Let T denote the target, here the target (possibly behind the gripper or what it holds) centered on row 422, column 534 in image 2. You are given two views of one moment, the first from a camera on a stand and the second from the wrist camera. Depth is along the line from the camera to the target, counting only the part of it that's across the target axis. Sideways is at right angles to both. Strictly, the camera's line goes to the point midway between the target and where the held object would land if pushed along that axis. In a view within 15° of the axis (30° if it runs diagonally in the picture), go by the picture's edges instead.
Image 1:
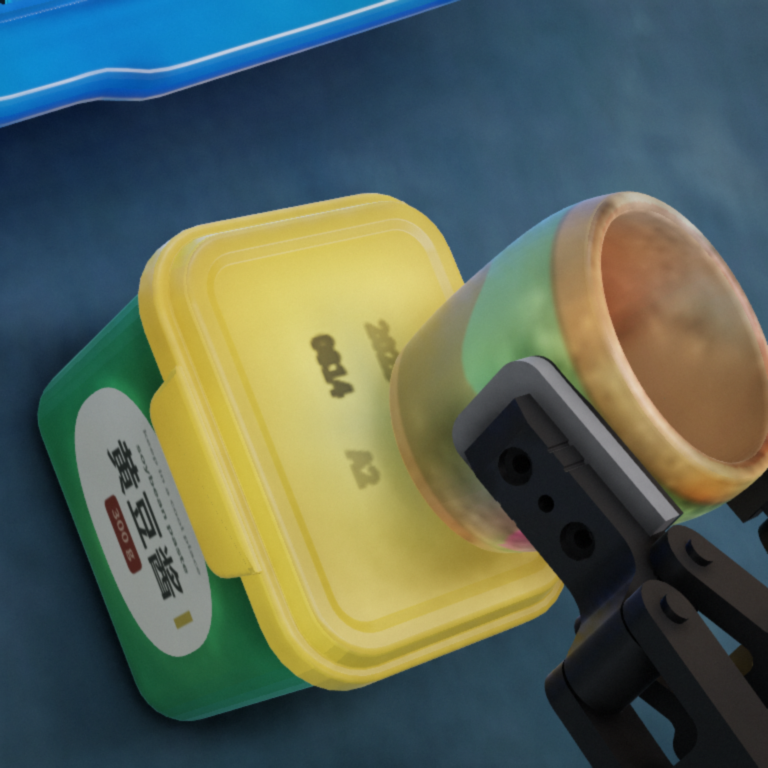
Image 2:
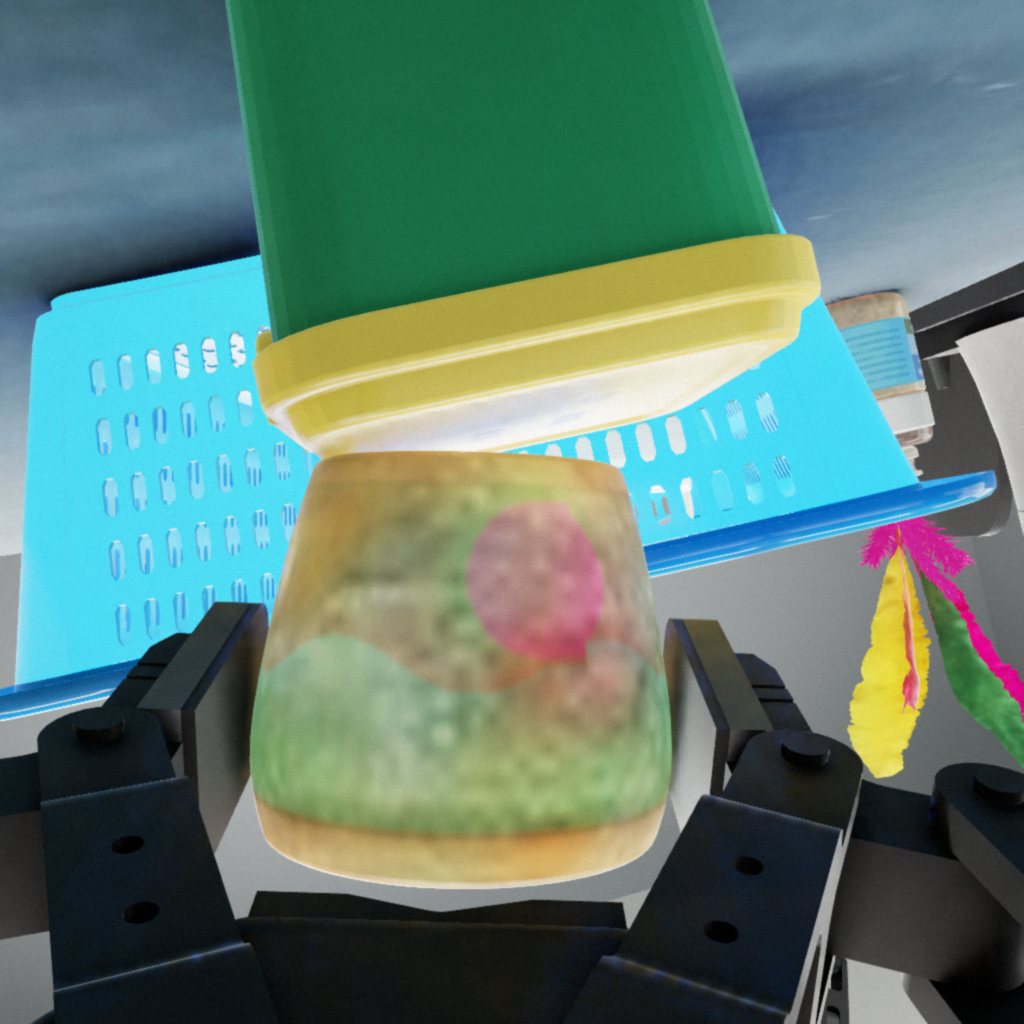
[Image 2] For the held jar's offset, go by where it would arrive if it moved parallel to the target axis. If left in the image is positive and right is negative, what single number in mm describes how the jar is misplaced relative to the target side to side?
+10.8 mm
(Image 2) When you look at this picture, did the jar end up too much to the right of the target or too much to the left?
left
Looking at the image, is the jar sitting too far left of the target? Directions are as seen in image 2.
Yes
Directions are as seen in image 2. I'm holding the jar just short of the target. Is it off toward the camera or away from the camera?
It's off toward the camera.
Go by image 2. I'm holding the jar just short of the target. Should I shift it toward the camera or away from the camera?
I should shift it away from the camera.
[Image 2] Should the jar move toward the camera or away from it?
away
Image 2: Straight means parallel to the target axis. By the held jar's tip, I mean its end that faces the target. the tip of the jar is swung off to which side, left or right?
right
